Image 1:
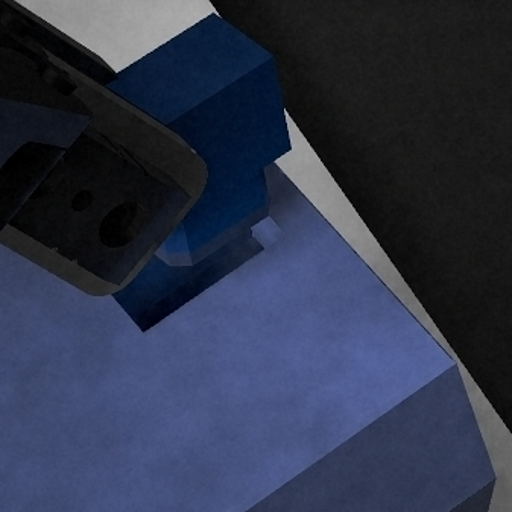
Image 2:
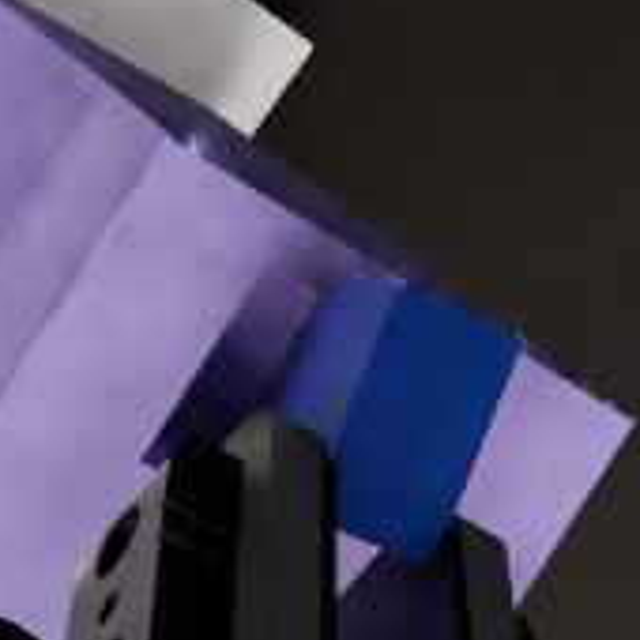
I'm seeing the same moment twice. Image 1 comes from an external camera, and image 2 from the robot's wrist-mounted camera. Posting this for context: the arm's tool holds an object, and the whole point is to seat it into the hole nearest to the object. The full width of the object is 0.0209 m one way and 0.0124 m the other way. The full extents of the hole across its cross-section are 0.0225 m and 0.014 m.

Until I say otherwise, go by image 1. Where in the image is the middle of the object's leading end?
[211, 226]
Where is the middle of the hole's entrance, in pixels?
[185, 250]
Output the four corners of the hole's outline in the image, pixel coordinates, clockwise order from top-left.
[86, 265], [227, 169], [285, 234], [143, 332]
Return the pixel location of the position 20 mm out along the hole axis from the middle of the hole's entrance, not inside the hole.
[148, 161]
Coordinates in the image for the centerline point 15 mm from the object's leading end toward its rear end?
[192, 139]
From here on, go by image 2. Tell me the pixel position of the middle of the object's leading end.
[320, 392]
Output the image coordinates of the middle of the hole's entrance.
[261, 394]
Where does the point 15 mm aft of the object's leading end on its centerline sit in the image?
[373, 411]
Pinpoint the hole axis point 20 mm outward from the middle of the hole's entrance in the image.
[330, 467]
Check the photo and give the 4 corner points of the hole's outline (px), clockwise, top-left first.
[267, 261], [380, 329], [256, 523], [140, 461]
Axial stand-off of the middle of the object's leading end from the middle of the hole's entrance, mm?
5 mm
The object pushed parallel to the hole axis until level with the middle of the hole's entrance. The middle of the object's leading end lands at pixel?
[303, 375]
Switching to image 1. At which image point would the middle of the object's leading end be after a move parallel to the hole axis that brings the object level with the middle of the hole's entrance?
[219, 247]
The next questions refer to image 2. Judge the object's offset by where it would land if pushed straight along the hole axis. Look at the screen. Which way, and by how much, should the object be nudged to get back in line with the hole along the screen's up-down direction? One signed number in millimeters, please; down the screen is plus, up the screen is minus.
+1 mm
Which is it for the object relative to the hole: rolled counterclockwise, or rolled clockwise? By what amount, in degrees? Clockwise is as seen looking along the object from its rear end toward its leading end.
7° counterclockwise
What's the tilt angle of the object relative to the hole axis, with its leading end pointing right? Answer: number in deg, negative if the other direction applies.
1
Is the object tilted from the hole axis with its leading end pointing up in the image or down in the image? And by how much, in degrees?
12° down
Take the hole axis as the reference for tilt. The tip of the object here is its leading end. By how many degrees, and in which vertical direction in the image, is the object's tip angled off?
12° down
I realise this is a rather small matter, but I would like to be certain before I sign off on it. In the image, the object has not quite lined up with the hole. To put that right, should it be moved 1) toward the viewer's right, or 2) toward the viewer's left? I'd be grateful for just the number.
2
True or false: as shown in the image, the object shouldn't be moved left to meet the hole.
False
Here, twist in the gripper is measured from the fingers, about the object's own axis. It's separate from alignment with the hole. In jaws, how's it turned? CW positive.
-7°
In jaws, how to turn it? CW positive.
+7°
